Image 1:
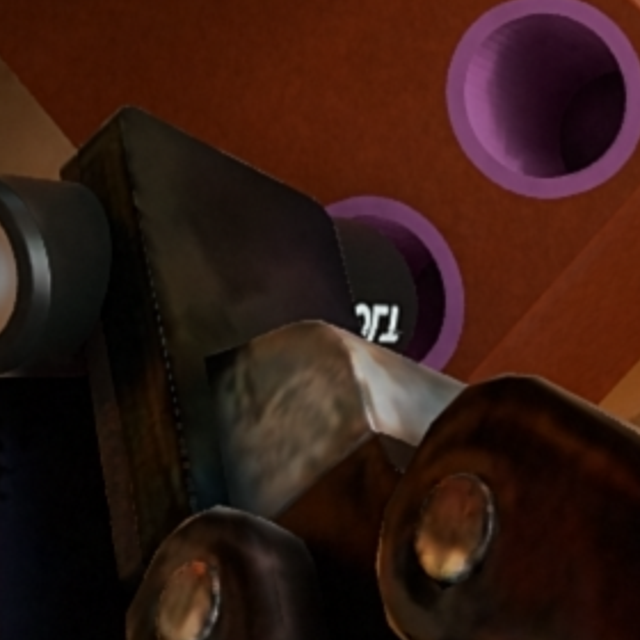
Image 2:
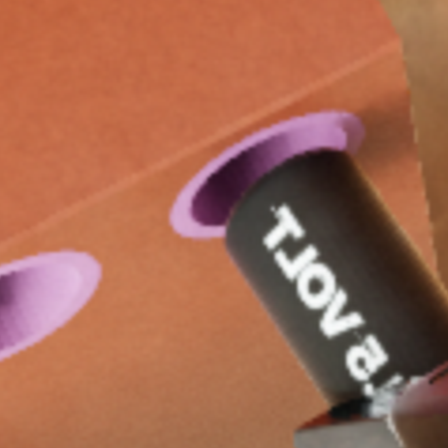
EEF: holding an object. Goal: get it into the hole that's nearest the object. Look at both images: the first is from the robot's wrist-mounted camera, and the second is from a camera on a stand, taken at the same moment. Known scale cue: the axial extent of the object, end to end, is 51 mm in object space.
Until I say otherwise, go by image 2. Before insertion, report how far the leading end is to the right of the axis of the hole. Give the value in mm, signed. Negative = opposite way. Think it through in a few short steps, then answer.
Leading end at (282, 193), hole at (268, 175)
Gap along the axis ≈ 1.8 mm
Pushed straight in, it lands at (272, 174)
Its miss has a component of 4.0 px to the right
Scale that way ≈ 12.74 px/mm
Offset = 4.0 / 12.74 = 0.3 mm
So: 0.3
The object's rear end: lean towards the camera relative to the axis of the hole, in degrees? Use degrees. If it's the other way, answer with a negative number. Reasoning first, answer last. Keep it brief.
Leading end at (282, 193)
10 mm back along its center line: (352, 291)
If it were straight, that would be at (340, 300)
The difference has a component of 1.1 px nearer to the camera
At about 3.79 px/mm, that's 1.1 / 3.79 = 0.3 mm
Its rear end leans asin(0.3 / 10) = 2° that way, so its leading end points further from the camera
So: 2
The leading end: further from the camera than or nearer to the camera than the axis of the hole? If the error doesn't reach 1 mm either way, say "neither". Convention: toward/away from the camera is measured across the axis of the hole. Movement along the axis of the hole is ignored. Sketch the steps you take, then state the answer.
Image 2: leading end at (282, 193), hole at (268, 175)
Image 1: leading end at (357, 294), hole at (370, 295)
Let g be the gap along the axis, d the offset away from image 2's camera, and s the offset to the right in image 2
s ≈ 0.3 mm
In image 2 it looks 1.8 mm out along the axis: 0.94 g + 0.34 d = 1.8
In image 1 it looks 1.1 mm out along the axis: 0.51 g + 0.78 d + 0.37 s = 1.1
Solving: g = 1.9 mm, d = 0.0 mm
So: neither
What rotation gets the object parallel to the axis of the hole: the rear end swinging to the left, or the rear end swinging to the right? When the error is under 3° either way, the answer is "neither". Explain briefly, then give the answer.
Leading end at (282, 193)
10 mm back along its center line: (352, 291)
If it were straight, that would be at (340, 300)
The difference has a component of 14.6 px to the right
At about 12.96 px/mm, that's 14.6 / 12.96 = 1.1 mm
Its rear end leans asin(1.1 / 10) = 6° that way, so its leading end points to the left
So: left
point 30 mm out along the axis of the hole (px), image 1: (172, 243)
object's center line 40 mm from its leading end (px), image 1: (45, 281)
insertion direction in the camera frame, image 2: [-0.49, -0.79, 0.36]
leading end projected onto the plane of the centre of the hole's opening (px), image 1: (367, 297)
